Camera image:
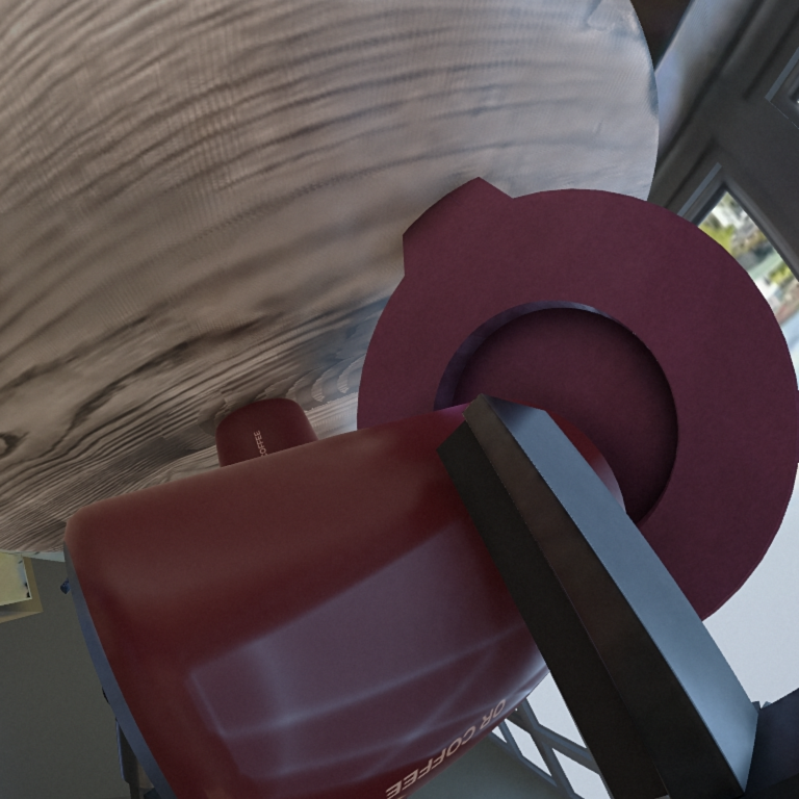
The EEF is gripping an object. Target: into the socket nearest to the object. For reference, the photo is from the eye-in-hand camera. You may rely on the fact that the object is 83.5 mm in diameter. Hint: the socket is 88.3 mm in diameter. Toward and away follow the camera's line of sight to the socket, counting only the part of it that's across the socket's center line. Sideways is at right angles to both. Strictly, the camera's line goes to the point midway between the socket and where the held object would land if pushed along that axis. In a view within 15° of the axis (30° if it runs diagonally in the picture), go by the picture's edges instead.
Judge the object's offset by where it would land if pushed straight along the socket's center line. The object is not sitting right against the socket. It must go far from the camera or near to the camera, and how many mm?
Near to the camera, by 23.3 mm.
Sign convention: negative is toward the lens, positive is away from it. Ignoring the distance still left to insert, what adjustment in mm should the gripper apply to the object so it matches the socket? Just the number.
-23.3
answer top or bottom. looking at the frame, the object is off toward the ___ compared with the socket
bottom
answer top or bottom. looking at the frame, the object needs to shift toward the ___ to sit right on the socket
top
